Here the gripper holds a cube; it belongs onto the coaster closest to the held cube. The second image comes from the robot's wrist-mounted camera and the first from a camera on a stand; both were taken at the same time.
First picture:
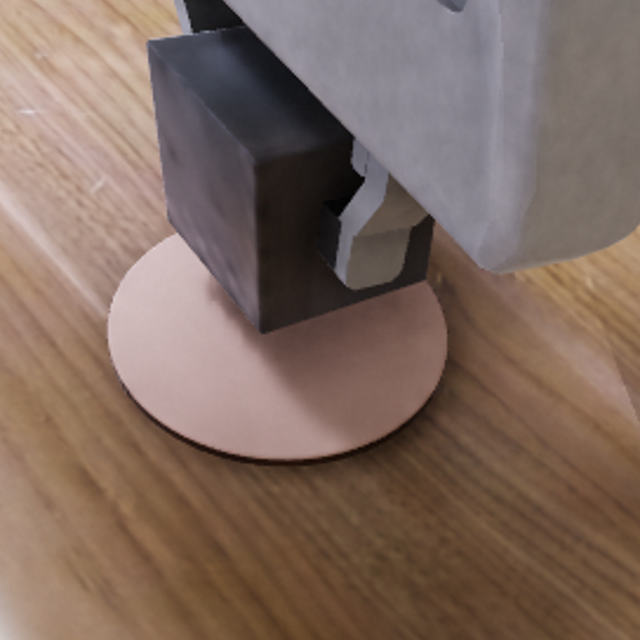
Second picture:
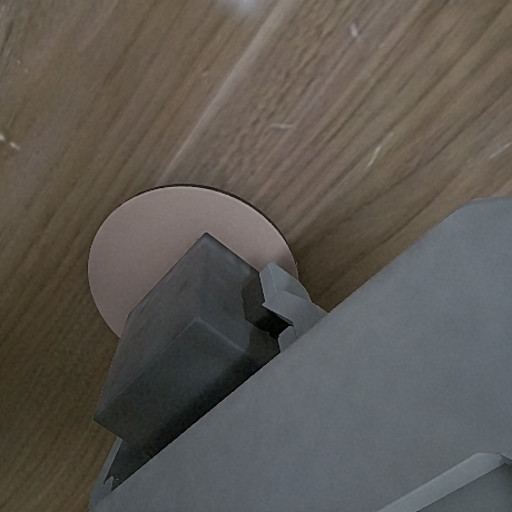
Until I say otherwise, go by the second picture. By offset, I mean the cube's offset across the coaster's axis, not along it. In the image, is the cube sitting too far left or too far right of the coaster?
Right
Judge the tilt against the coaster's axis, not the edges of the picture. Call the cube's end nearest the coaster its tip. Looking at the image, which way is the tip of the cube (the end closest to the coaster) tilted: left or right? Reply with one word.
left
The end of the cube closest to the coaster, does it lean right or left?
It leans left.
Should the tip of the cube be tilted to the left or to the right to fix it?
The tip should be tilted to the right.
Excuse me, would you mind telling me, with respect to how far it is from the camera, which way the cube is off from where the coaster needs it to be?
Too near the camera
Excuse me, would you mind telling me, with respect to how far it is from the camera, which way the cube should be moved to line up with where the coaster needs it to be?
Farther from the camera
